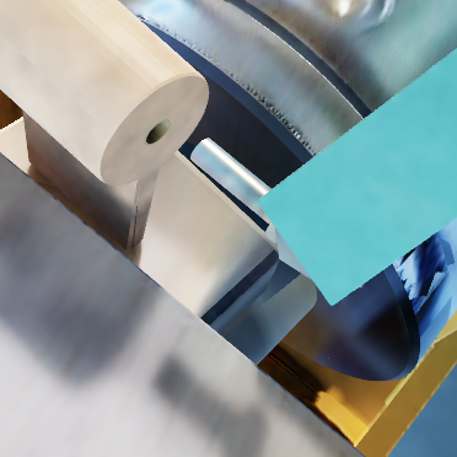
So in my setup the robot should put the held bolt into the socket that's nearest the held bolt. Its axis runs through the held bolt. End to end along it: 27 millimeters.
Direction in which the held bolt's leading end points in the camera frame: [-0.77, -0.63, 0.04]
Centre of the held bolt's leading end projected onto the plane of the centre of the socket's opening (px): (157, 110)

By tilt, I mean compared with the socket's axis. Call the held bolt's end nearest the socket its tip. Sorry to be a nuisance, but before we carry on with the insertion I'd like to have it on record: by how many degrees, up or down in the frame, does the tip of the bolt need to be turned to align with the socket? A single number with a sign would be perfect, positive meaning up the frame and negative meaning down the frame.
+3°

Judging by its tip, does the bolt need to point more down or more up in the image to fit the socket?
up
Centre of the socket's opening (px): (157, 132)

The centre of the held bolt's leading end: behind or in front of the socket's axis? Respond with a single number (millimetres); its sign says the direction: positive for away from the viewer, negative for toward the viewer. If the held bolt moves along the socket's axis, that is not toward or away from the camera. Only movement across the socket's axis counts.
-7.5

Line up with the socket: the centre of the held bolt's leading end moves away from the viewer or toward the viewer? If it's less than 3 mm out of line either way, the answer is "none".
Away
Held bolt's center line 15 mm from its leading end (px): (255, 194)
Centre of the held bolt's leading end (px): (200, 149)

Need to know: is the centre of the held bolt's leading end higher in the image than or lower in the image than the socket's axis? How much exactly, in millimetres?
Higher, 3.4 mm
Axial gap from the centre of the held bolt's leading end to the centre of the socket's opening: 12.2 mm
